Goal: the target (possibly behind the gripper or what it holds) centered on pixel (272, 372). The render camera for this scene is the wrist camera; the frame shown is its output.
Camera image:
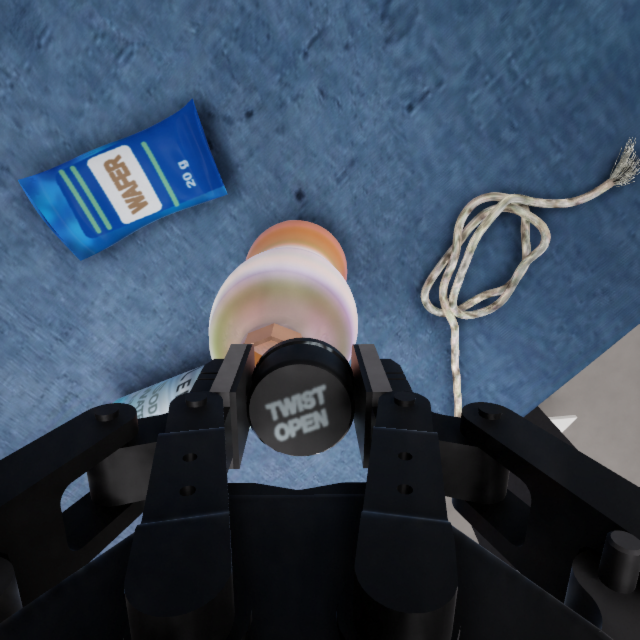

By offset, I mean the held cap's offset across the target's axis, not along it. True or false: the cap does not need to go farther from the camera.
False

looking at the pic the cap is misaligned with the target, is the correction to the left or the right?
to the left

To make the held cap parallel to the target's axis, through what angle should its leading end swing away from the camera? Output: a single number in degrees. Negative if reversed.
-1
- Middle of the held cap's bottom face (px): (303,386)
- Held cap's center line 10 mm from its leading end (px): (302,400)
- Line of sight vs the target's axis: 25°
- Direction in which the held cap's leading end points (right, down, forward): [-0.02, -0.30, 0.95]
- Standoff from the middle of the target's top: 16 mm
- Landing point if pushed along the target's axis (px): (303,365)
